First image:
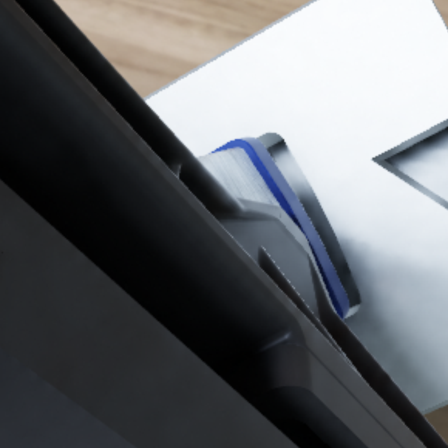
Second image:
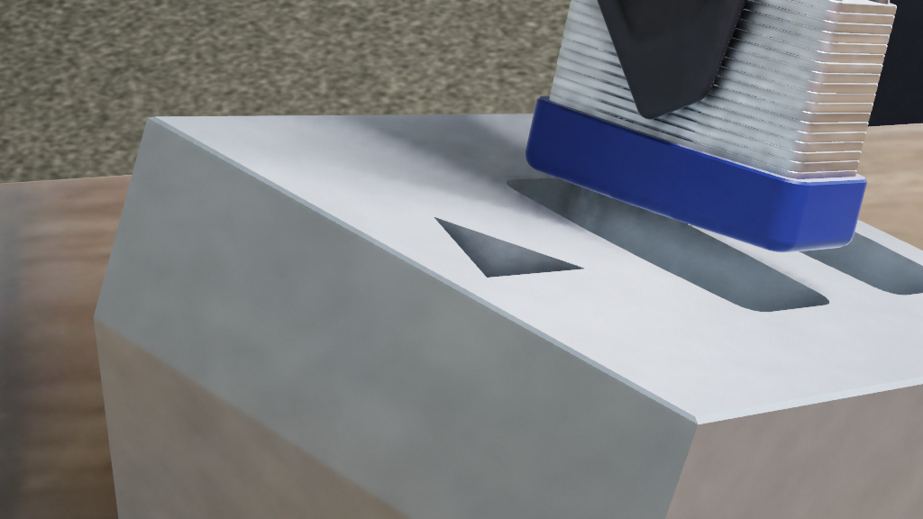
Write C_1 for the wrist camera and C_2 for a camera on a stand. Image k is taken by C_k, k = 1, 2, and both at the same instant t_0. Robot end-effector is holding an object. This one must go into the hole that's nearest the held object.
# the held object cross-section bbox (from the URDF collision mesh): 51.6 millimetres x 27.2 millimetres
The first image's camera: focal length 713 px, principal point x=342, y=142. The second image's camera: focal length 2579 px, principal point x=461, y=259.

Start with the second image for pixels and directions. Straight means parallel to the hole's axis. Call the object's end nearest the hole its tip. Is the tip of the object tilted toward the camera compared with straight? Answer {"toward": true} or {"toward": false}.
{"toward": true}

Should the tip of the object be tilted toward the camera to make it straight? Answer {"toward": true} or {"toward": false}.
{"toward": false}

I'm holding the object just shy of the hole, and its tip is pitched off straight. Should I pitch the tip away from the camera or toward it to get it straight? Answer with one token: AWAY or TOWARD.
AWAY

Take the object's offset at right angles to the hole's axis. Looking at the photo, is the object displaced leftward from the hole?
No

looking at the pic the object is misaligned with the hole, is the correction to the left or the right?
to the left

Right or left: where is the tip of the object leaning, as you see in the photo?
right

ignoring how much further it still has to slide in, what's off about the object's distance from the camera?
it's too far

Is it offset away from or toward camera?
Away
